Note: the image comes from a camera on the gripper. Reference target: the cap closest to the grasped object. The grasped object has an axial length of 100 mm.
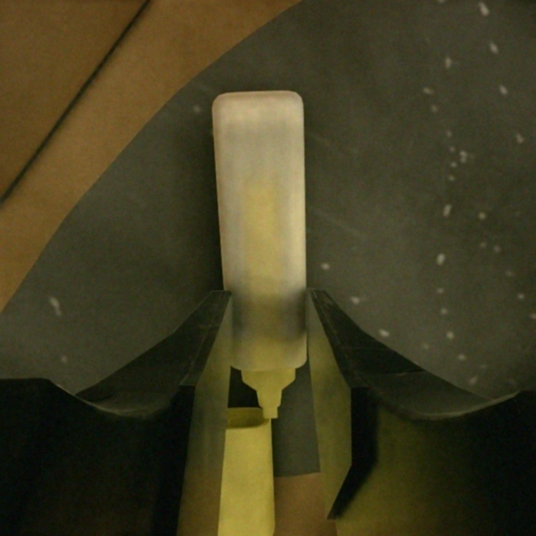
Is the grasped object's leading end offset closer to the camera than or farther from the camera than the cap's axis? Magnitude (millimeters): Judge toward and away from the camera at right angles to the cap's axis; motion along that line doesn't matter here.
3.7 mm closer
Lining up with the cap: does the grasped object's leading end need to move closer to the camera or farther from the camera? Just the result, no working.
farther
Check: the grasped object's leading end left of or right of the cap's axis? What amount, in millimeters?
11.7 mm right
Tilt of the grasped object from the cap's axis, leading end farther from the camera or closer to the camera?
farther
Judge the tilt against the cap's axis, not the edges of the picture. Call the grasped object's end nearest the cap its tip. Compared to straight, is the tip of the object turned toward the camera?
No
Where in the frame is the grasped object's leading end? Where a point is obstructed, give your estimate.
[270, 417]
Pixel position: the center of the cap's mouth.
[234, 418]
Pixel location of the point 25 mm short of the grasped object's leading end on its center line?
[267, 350]
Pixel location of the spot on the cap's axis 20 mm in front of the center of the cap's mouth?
[231, 360]
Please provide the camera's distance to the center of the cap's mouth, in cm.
18.0 cm
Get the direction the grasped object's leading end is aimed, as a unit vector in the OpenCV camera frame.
[0.03, 0.92, 0.39]
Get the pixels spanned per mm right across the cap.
3.0
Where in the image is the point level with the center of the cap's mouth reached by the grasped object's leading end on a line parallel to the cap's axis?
[270, 420]
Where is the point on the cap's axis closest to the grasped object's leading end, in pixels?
[234, 414]
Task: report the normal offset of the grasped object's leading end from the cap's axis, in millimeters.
12.2
